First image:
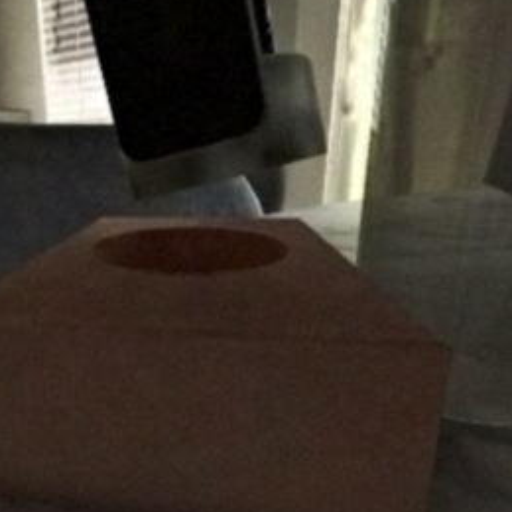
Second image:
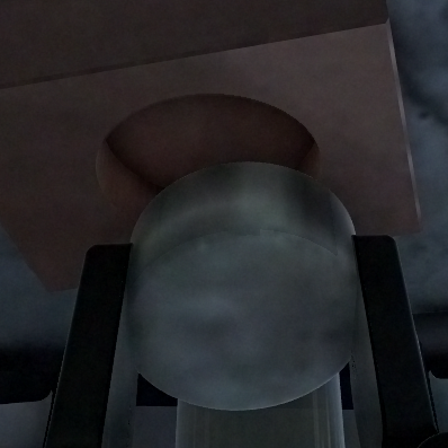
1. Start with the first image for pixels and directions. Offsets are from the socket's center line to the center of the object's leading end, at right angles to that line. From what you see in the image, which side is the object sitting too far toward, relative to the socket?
The right
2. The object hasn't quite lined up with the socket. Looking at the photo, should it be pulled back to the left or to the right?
It should be pulled back to the left.
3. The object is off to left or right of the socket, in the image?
Right
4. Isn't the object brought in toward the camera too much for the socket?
No
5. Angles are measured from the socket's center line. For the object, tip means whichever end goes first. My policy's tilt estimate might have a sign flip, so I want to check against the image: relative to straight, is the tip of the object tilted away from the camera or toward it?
The tip is tilted toward the camera.
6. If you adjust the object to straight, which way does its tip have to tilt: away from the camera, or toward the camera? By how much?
Away from the camera, 4 degrees
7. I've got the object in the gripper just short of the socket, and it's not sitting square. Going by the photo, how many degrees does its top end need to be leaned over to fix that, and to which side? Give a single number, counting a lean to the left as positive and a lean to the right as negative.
-13°
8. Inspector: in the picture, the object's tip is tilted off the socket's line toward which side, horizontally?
Right
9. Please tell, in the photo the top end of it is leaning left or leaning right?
left
